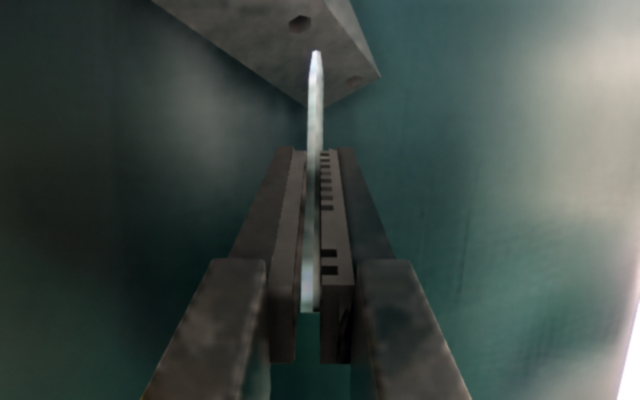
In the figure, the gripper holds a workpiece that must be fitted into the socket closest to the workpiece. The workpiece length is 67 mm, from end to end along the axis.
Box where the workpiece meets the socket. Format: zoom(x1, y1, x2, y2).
zoom(220, 0, 410, 190)
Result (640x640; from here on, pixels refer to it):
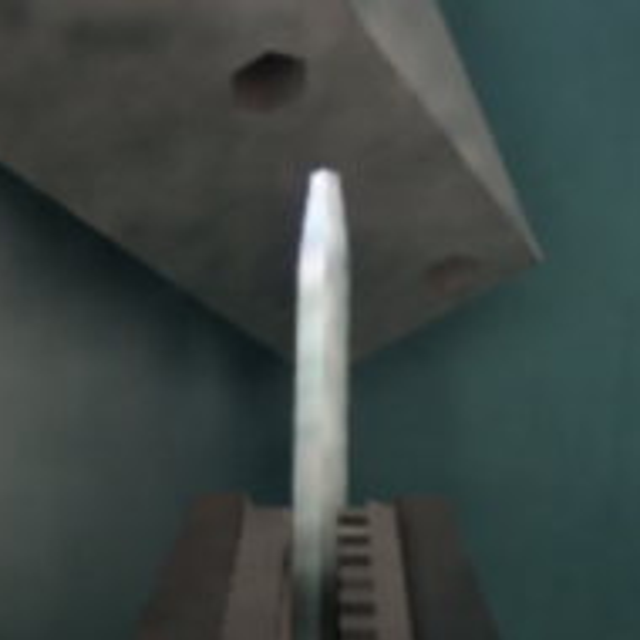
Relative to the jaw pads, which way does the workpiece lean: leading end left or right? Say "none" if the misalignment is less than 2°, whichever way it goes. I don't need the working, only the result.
none
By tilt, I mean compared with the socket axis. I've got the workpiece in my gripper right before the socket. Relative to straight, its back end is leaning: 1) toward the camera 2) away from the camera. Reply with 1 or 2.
1
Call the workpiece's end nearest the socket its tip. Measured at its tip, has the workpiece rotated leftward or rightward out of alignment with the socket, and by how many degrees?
Rightward, 18°
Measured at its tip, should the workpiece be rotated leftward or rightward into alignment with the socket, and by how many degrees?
Leftward, 18°
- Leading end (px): x=324, y=179
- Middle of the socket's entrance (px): x=268, y=83
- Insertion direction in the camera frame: [-0.31, -0.92, 0.25]
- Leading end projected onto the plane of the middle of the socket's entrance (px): x=288, y=80
